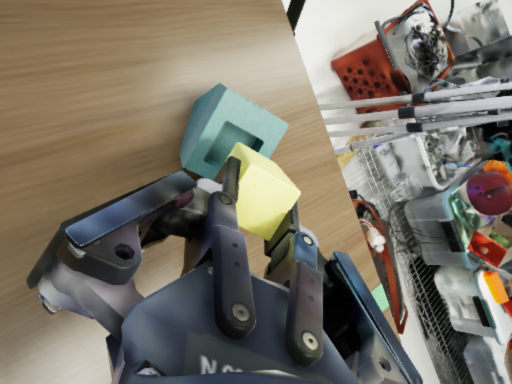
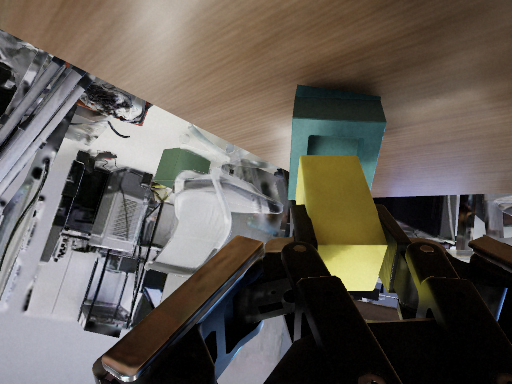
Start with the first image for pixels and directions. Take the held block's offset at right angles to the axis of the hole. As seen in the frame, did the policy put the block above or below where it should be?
Below
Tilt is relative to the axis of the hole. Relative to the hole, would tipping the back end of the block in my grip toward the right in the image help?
Yes
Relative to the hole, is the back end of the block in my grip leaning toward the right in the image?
No
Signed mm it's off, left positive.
-1.9 mm
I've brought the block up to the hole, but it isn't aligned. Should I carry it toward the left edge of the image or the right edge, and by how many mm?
The left edge, 1.9 mm
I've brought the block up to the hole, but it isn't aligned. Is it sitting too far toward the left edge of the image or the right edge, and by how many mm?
The right edge, 1.9 mm
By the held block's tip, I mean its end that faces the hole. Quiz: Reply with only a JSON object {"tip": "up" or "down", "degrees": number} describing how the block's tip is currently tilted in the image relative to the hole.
{"tip": "down", "degrees": 5}
